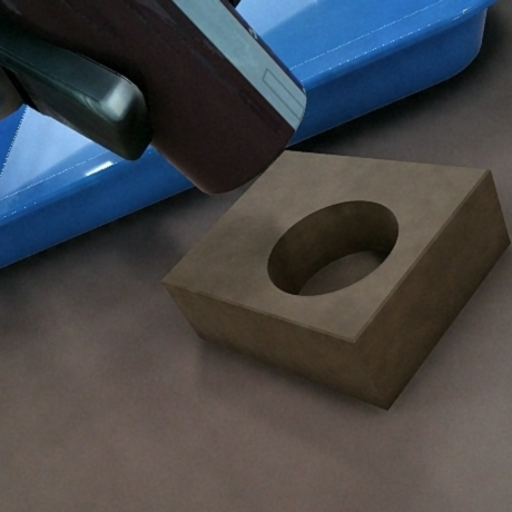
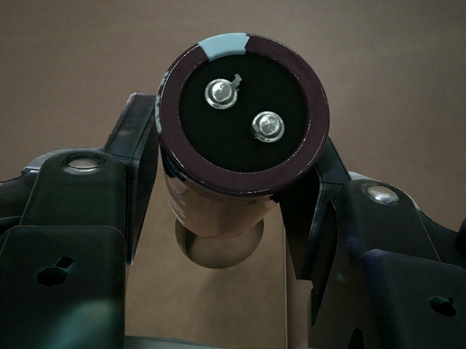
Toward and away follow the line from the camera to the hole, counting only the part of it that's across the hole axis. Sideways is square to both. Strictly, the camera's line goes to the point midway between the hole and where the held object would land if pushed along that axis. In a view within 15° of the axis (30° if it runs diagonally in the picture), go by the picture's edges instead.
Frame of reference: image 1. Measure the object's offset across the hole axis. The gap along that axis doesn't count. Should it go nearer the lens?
No
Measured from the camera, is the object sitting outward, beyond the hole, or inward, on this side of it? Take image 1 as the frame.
Inward
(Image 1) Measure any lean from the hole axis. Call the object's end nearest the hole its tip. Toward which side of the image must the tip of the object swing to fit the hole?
Left
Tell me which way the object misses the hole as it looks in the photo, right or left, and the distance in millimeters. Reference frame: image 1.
Left, 5.5 millimeters
